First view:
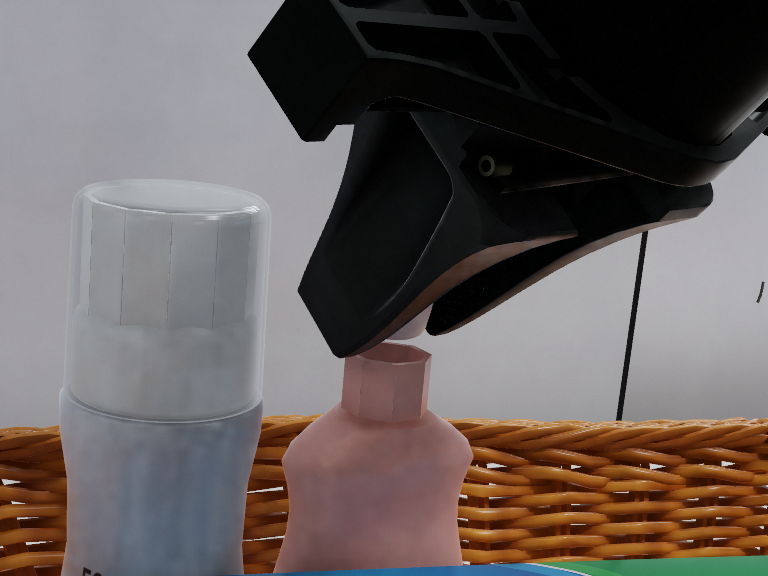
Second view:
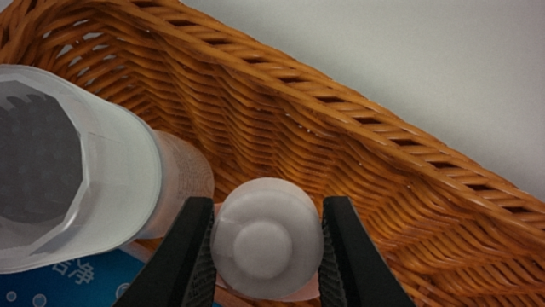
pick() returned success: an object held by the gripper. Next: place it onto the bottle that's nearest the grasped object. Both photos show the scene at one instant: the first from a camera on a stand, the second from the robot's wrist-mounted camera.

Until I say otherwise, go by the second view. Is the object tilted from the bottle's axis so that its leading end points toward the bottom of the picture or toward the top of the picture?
up

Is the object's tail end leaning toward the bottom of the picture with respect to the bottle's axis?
yes

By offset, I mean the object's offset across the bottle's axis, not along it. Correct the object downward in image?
Yes

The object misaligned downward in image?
No

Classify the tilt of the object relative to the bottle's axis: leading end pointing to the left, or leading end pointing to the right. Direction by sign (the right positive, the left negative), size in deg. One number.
-0.1

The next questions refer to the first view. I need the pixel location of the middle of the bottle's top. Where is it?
(389, 352)

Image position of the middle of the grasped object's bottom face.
(373, 316)

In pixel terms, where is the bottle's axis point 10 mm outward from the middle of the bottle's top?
(393, 310)

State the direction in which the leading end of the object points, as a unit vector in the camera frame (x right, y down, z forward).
[-0.27, 0.89, 0.37]

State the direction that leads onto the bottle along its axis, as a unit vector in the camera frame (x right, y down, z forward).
[-0.08, 0.97, 0.22]

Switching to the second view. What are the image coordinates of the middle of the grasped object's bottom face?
(268, 226)

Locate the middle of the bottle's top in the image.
(254, 262)

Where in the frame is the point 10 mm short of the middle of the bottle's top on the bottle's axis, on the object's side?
(251, 267)

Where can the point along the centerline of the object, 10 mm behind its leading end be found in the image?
(267, 239)

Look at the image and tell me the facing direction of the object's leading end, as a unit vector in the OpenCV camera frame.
[0.02, -0.16, 0.99]

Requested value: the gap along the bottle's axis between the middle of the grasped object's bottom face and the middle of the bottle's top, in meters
0.006

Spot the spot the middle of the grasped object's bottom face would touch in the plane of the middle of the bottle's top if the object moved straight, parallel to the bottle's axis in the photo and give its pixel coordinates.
(269, 225)

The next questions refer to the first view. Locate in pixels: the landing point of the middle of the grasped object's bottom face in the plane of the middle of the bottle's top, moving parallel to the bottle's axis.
(371, 340)

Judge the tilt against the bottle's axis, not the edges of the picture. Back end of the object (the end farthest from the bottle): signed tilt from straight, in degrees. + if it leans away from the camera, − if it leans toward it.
-9.6°

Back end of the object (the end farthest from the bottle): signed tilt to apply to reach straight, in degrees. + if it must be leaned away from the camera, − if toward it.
9.6°
